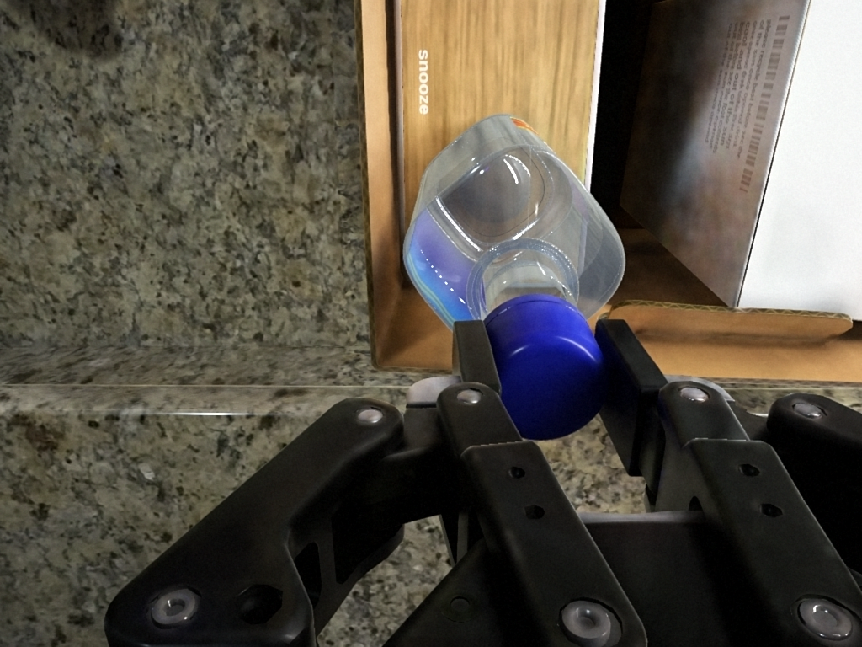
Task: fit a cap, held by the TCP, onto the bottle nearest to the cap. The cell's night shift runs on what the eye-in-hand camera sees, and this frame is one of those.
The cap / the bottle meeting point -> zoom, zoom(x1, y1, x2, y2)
zoom(420, 230, 640, 450)
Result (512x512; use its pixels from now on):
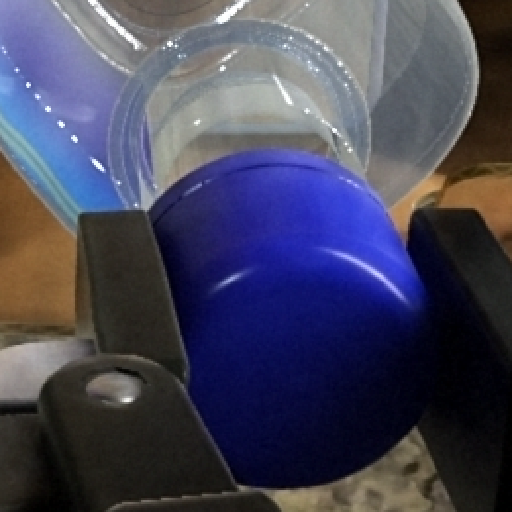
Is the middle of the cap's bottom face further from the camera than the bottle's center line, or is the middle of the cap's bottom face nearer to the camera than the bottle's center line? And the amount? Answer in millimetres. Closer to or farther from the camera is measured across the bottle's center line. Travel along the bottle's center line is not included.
further, 5.9 mm
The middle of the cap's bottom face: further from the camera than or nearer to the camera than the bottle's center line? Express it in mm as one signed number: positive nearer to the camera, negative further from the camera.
-5.9
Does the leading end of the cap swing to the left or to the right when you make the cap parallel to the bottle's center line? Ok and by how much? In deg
right, 2.1°
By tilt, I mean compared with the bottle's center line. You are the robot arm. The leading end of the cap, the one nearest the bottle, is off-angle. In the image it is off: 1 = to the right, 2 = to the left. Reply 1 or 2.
2
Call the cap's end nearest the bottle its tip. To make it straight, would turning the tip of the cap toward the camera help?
No
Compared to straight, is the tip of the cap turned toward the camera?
Yes
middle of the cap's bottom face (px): (261, 271)
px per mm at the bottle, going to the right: 9.0
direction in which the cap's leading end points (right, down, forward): [-0.03, -0.46, 0.89]
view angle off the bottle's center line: 22.7°
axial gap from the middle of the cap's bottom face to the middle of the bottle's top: 4.1 mm
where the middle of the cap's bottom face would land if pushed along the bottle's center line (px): (257, 257)
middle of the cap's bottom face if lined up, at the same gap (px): (259, 221)
